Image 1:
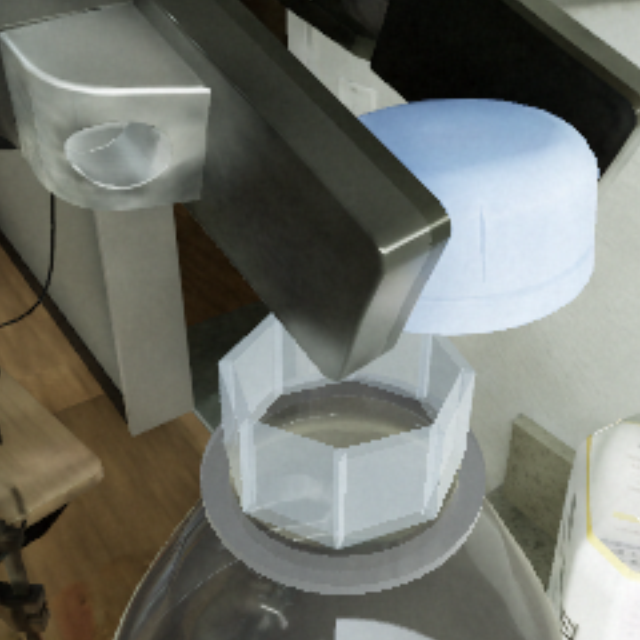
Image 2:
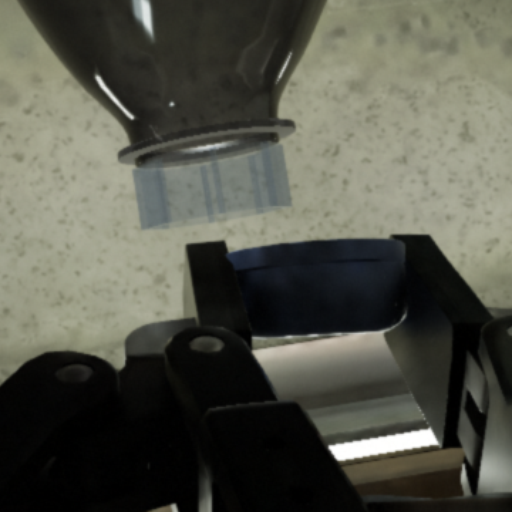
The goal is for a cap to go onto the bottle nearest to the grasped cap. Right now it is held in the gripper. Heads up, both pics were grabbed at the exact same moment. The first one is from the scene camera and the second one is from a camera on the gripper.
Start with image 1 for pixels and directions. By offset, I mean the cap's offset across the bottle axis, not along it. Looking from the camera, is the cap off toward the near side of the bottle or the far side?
Far side
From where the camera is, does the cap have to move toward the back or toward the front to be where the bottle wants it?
front
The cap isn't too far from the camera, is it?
Yes, it is.
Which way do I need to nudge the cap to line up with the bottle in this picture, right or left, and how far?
Left, 10.5 mm
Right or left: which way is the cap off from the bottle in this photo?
It's off to the right.
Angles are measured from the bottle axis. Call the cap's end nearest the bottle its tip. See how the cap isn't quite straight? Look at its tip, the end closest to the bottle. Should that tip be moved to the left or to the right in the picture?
Left
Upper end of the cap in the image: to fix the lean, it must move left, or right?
right
